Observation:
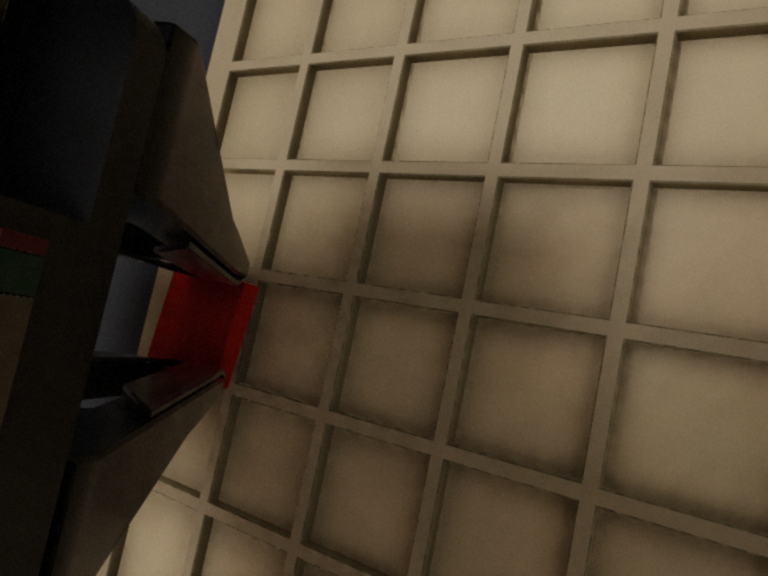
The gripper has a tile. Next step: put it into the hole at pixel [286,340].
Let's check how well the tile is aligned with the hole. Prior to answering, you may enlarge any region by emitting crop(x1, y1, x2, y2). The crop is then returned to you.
crop(90, 150, 380, 440)
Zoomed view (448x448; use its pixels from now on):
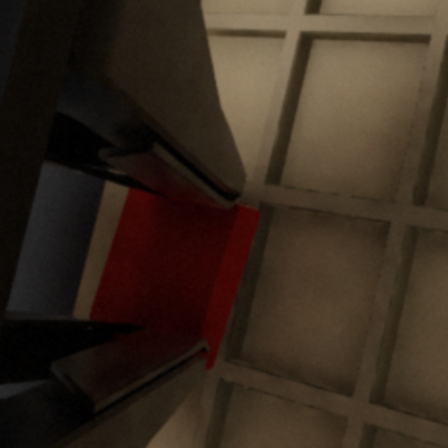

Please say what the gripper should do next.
Turn the tile 6° anticlockwise, as seen from its tail end. Shift the tile 17 mm nearer to the camera. Then push it straight in.

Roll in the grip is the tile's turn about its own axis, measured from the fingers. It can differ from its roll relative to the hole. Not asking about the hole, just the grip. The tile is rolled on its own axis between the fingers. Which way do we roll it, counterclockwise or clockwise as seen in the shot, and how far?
Counterclockwise, 6°

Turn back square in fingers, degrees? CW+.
-6°

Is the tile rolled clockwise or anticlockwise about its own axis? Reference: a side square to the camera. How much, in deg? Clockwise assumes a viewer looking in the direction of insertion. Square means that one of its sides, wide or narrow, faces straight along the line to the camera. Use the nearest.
Clockwise, 8°

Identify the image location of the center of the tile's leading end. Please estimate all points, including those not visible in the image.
[184, 269]

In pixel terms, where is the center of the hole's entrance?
[304, 294]

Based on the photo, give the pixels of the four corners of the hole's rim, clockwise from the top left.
[261, 202], [390, 222], [352, 397], [224, 359]

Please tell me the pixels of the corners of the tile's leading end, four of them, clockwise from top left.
[157, 176], [264, 211], [214, 371], [111, 322]

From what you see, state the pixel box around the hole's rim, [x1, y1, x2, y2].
[224, 202, 390, 397]

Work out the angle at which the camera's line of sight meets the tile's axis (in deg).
48°

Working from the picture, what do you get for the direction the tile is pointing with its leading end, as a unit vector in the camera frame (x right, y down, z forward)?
[0.51, 0.18, 0.84]

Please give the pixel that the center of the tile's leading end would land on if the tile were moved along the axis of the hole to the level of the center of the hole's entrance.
[227, 277]

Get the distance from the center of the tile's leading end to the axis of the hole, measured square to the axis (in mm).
17 mm
